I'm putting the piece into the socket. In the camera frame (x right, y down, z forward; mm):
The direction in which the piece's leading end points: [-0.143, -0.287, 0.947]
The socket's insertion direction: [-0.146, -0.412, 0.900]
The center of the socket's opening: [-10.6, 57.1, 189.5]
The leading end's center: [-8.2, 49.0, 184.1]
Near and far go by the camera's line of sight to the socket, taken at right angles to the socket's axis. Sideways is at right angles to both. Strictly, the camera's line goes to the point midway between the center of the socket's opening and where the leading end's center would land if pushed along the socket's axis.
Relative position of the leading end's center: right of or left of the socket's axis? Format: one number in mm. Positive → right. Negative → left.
3.1
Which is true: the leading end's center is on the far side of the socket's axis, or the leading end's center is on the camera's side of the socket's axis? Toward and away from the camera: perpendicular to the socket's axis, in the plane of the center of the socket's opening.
Camera's side
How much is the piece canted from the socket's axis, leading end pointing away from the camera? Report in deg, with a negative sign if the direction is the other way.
7.6
